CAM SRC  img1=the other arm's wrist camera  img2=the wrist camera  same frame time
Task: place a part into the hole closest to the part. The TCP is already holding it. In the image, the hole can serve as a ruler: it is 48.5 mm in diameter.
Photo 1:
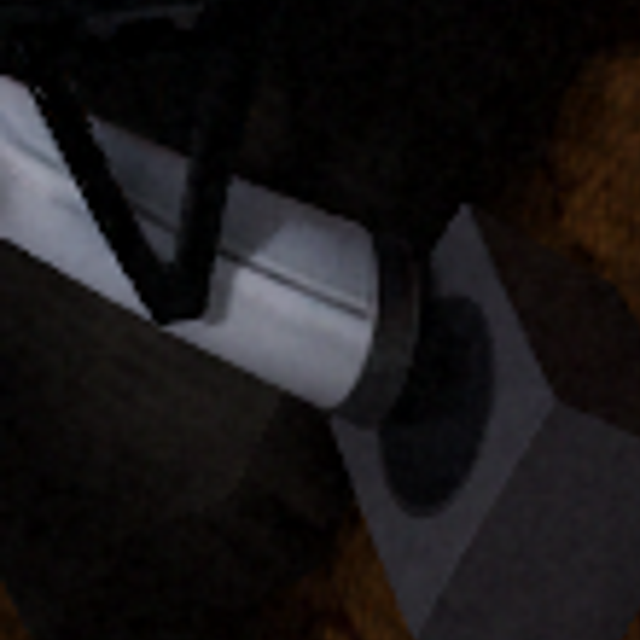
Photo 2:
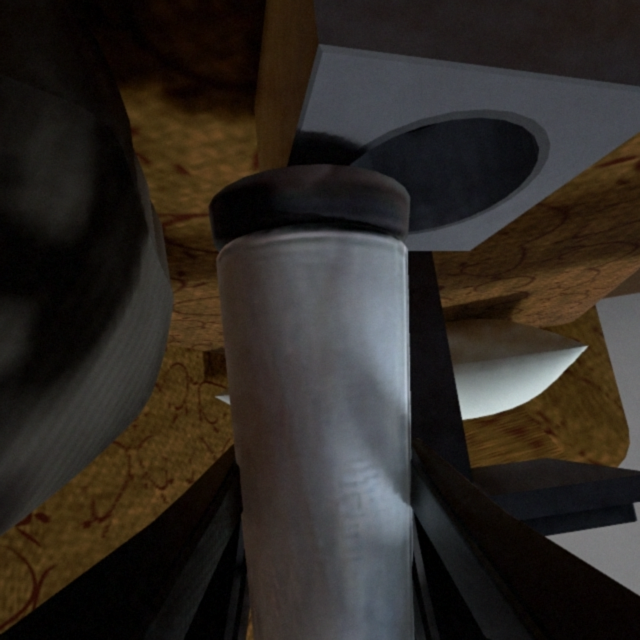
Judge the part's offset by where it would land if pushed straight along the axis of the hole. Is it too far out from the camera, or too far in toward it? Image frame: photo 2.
Too far in toward the camera, 7.6 mm.
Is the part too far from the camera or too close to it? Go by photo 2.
Too close to the camera, by 7.6 mm.
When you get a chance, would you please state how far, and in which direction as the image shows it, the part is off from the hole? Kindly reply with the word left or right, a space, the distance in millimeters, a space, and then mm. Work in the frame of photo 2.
left 29.2 mm
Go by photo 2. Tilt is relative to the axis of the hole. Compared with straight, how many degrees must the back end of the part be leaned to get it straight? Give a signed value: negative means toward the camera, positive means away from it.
-4.6°
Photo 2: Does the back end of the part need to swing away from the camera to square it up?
No
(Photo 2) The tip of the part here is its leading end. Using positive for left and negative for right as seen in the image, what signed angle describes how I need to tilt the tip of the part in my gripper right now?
3.2°
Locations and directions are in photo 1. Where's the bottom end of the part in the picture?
(377, 331)
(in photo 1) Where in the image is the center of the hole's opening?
(435, 404)
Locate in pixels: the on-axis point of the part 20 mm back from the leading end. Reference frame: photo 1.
(310, 303)
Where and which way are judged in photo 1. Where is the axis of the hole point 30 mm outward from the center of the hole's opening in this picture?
(334, 354)
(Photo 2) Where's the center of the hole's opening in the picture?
(429, 188)
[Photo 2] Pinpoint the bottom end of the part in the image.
(310, 214)
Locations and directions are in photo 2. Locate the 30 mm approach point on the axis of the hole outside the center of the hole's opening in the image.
(450, 304)
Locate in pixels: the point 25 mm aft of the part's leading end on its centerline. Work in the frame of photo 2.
(316, 318)
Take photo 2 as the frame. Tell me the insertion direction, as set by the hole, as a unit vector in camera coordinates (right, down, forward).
[-0.10, -0.97, 0.23]
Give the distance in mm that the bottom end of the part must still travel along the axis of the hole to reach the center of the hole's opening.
5.1 mm
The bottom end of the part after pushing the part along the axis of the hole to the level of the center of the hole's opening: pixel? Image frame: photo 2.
(308, 195)
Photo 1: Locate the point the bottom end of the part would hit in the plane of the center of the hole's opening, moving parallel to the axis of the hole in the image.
(393, 339)
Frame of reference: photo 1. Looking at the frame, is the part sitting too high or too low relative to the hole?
Too high
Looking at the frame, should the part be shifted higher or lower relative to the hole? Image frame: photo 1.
Lower
